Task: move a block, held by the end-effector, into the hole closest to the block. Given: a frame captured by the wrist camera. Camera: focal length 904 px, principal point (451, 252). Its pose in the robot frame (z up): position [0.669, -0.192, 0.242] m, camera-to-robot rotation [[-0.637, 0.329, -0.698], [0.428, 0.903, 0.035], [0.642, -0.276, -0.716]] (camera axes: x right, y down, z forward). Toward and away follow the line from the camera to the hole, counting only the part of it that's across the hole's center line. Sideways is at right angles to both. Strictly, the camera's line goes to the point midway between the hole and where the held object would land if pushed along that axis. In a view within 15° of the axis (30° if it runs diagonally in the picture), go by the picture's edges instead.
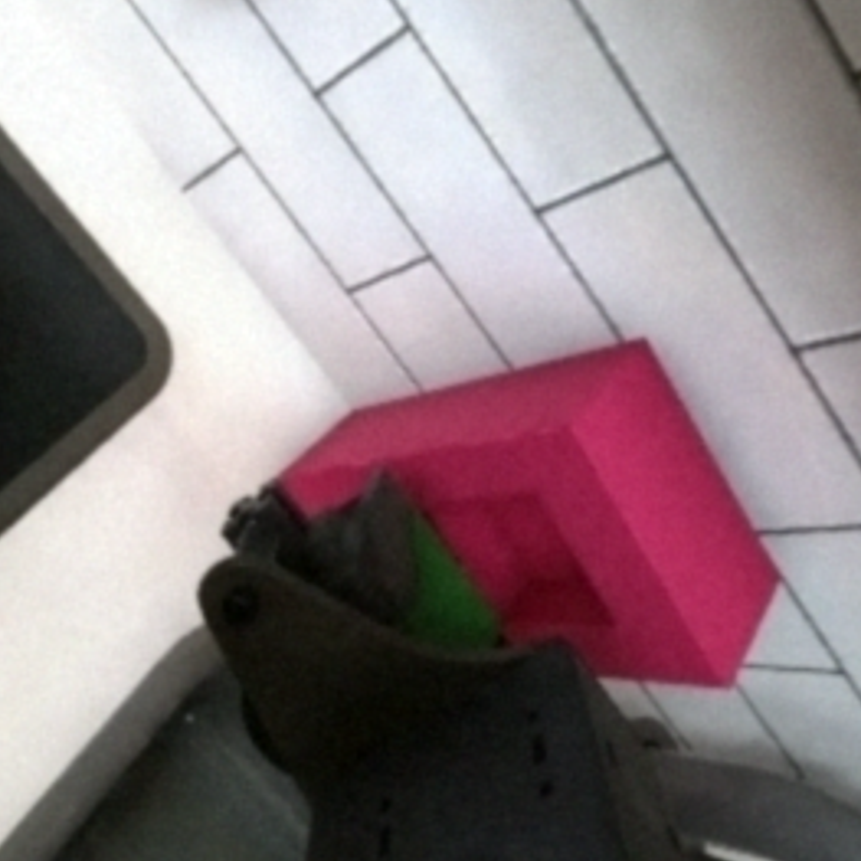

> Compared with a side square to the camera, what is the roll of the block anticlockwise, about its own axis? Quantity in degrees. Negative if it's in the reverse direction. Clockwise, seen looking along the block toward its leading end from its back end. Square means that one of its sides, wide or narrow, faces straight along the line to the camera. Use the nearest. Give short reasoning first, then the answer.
Across its leading end, its midline runs from (347, 521) to (438, 638)
Square to the camera, that would run from (324, 541) to (463, 621)
So it's rolled about 32° clockwise
Answer: -32
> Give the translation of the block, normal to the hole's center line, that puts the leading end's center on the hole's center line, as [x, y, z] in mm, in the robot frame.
[-2.0, 14.2, 12.5]
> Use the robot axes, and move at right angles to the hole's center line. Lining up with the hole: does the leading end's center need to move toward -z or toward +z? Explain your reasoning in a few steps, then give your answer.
Move to the right ≈ 18.6 mm, along [-0.12, 0.87, 0.47]
Move away from the viewer ≈ -4.2 mm, along [-0.06, 0.47, -0.88]
z: 18.6 × 0.47 + -4.2 × -0.88 = 12.4 mm
Answer: +z
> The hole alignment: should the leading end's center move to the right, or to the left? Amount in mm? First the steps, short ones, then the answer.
Leading end at (393, 580), hole at (515, 561)
Gap along the axis ≈ 22.8 mm
Pushed straight in, it lands at (450, 515)
Its miss has a component of 79.1 px to the left
Scale that way ≈ 4.26 px/mm
Offset = 79.1 / 4.26 = 18.6 mm
Answer: right, 18.6 mm
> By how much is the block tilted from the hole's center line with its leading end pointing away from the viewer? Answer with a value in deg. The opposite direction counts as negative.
11
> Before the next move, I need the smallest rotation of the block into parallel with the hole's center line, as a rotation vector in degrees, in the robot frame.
[-2, 15, -5]
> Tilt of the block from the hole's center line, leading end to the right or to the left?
left
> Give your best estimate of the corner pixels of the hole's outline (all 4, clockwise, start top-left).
(423, 502), (536, 490), (618, 626), (498, 622)
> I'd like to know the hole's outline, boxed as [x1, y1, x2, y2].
[423, 490, 618, 626]
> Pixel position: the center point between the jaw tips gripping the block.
(414, 587)
